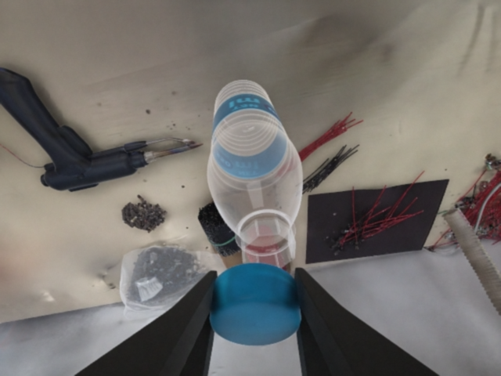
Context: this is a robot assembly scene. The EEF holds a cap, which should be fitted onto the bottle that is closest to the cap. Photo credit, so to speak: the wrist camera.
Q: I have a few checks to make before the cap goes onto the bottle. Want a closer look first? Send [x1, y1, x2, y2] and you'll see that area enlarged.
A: [160, 190, 340, 370]
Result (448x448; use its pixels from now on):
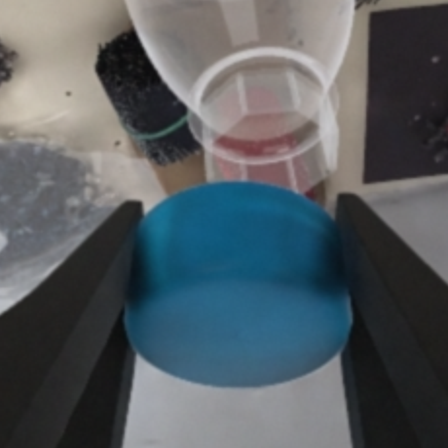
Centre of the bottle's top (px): (271, 156)
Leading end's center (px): (237, 247)
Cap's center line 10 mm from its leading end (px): (237, 308)
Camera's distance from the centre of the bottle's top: 13.2 cm
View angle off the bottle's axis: 48°
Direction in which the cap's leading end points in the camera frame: [0.01, -0.58, 0.82]
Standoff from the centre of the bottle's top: 22 mm
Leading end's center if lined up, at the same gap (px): (290, 262)
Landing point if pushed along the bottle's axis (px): (225, 141)

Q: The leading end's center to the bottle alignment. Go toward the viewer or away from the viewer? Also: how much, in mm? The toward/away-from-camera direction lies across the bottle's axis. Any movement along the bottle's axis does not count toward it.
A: 6 mm away

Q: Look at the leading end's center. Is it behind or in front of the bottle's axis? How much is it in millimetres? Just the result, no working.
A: 6 mm in front

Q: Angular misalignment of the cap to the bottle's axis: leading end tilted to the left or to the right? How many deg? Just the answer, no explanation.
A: 5° right

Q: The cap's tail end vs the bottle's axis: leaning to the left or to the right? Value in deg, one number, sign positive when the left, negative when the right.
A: 5

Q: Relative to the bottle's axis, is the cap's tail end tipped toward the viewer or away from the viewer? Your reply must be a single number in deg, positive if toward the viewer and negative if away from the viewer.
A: -1
